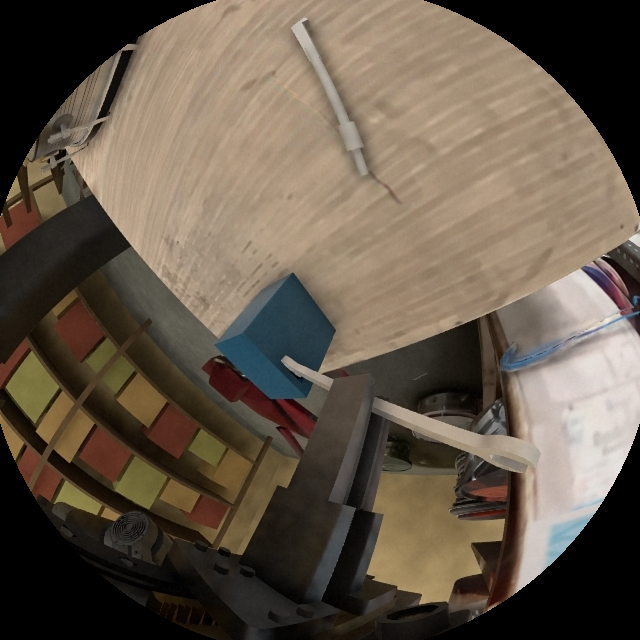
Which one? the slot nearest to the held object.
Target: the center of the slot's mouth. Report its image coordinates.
(295,373)
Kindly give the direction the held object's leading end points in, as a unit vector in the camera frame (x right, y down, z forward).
[-0.55, -0.05, 0.84]
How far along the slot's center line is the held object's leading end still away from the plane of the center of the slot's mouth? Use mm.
4 mm
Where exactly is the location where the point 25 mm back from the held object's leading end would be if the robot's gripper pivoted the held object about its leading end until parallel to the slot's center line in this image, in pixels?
(319,357)
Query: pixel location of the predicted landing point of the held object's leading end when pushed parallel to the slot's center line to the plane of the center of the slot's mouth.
(283,364)
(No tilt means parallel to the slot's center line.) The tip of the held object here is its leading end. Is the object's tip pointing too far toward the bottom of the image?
No
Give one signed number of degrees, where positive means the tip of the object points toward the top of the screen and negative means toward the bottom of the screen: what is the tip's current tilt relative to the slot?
17.7
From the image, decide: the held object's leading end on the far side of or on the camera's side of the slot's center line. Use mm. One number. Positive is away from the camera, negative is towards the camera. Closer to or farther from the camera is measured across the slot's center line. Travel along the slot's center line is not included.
-9
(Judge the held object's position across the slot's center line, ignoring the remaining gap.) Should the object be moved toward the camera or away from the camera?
away from the camera
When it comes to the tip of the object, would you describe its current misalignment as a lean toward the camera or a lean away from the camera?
Away
